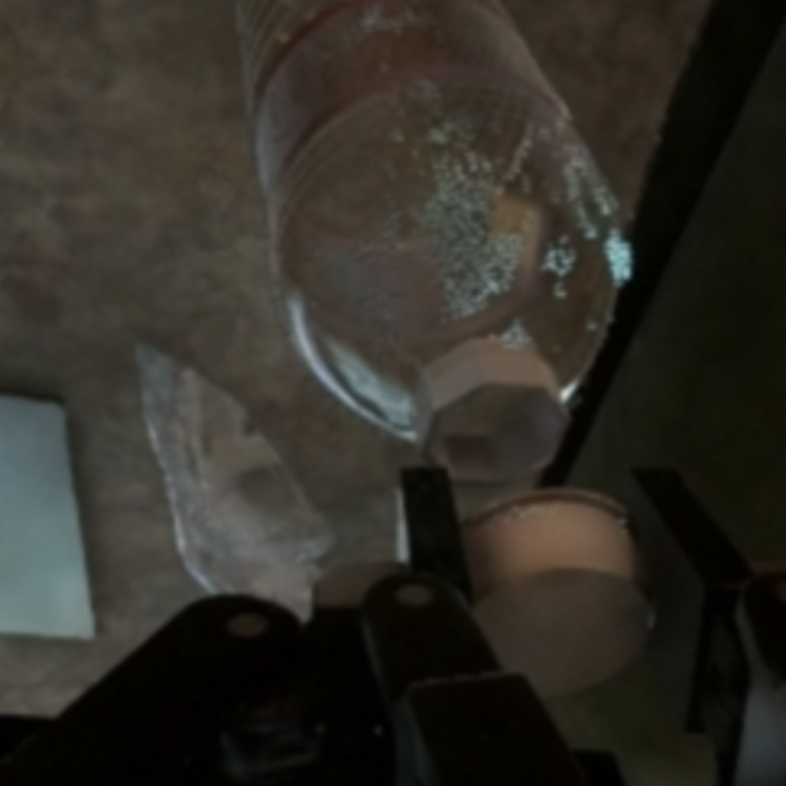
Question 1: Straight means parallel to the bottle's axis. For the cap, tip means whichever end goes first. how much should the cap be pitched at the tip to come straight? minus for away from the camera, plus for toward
+6°
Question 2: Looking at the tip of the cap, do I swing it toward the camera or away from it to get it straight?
Toward
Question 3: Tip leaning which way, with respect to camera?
Away from the camera.
